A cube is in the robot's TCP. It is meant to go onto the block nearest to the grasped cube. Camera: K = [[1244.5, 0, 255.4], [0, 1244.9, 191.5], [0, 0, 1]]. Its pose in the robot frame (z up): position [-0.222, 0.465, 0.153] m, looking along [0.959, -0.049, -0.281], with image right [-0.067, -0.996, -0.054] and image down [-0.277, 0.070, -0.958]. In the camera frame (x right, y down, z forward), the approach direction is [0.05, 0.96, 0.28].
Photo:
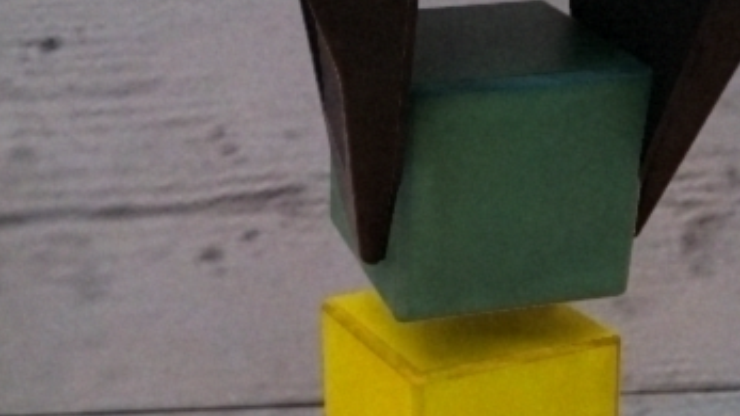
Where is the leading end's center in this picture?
(469, 257)
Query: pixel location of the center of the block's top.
(463, 313)
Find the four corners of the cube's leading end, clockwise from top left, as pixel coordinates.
(327, 221), (529, 199), (630, 298), (395, 328)
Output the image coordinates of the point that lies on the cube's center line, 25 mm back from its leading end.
(481, 70)
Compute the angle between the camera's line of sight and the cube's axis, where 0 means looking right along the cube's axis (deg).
63 degrees
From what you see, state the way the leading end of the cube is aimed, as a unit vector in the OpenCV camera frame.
[0.01, 0.91, 0.41]
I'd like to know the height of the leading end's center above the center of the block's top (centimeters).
0.77 cm
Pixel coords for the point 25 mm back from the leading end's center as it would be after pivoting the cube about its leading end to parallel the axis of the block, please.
(468, 63)
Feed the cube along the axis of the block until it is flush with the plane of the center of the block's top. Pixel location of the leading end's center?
(469, 314)
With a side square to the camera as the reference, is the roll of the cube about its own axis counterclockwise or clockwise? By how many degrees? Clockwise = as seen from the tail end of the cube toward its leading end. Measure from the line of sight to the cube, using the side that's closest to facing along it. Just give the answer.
Counterclockwise, 23 degrees
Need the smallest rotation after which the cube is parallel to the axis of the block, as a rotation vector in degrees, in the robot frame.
[-2, 8, 0]
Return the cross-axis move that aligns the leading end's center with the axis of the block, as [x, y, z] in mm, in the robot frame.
[0.3, 0.7, 0.0]
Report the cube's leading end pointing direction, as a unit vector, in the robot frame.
[0.14, 0.03, -0.99]
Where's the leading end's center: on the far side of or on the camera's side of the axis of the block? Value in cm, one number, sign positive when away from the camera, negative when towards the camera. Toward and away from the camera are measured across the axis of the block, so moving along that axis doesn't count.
-0.01
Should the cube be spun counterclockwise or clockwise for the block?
Counterclockwise
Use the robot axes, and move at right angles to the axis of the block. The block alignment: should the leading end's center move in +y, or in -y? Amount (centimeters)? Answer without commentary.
+y, 0.07 cm
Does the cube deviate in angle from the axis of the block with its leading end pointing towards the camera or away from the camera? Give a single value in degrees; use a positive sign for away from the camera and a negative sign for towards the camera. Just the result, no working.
8
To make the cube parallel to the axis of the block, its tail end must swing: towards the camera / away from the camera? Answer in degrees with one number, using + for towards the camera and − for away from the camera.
-8
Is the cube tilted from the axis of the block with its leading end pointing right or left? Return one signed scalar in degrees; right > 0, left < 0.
-4
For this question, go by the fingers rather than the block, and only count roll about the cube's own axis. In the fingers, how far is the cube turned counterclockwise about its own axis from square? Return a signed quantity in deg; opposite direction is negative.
3
